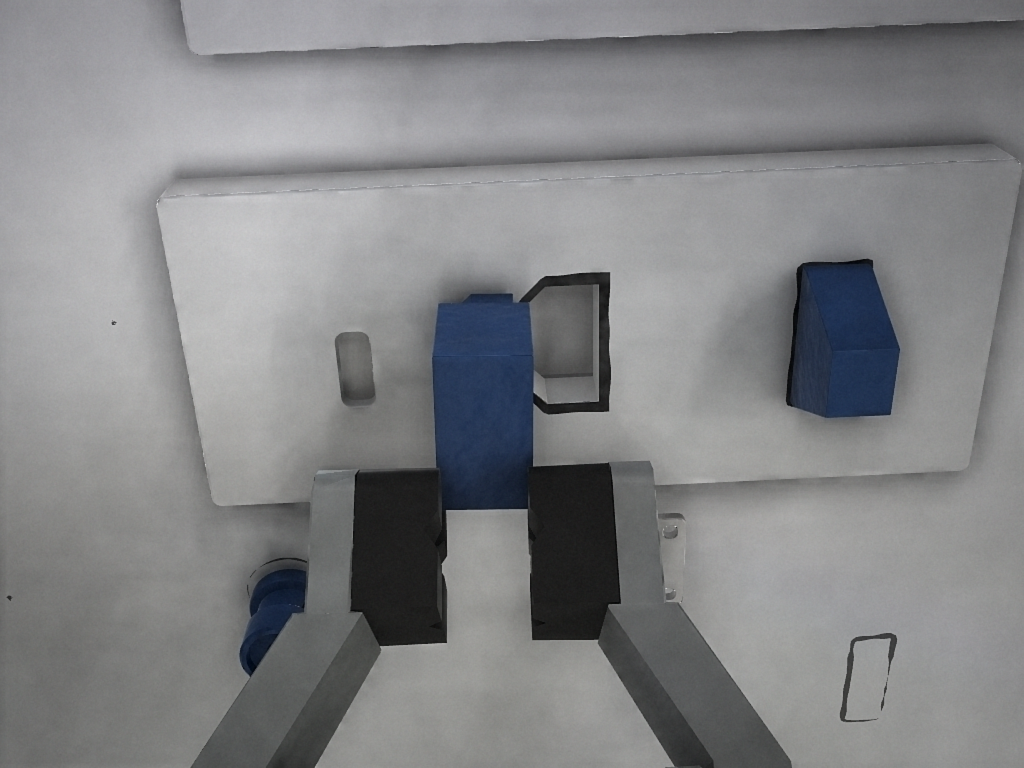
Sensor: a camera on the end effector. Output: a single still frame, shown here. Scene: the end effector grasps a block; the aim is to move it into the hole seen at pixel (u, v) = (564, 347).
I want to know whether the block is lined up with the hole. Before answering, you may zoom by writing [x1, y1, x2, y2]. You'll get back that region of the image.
[280, 190, 630, 540]
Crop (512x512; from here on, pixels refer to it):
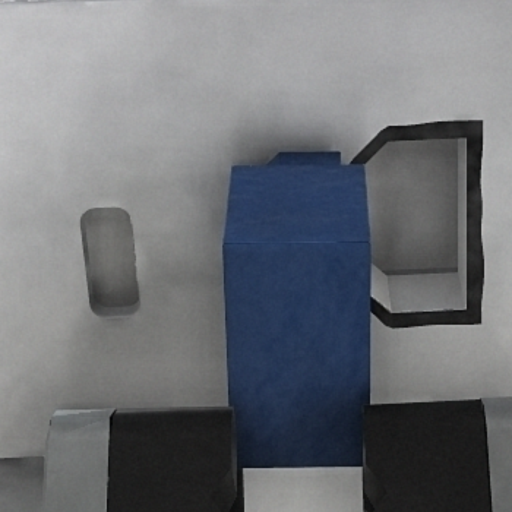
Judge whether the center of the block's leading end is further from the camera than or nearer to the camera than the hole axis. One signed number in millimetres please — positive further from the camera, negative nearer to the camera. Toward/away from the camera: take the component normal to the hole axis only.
-1.5
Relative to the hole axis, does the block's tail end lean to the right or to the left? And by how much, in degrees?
left, 1°
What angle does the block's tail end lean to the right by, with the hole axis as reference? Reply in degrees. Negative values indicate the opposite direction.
-1
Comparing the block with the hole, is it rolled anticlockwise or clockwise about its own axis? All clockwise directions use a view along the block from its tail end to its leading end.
clockwise
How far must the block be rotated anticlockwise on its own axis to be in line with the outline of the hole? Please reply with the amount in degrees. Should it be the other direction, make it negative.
2
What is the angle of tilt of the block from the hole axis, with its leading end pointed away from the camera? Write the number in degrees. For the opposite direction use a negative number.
1
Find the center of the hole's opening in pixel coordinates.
(415, 229)
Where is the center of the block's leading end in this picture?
(300, 232)
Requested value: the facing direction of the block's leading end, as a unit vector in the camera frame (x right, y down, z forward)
[-0.02, -0.44, 0.90]
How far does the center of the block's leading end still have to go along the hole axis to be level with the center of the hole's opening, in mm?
1.1 mm
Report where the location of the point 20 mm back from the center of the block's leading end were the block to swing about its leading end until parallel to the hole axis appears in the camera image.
(303, 335)
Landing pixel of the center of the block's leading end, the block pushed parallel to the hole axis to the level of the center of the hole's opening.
(300, 227)
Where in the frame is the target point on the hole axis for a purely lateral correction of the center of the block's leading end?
(416, 234)
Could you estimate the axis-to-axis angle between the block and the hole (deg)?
1°
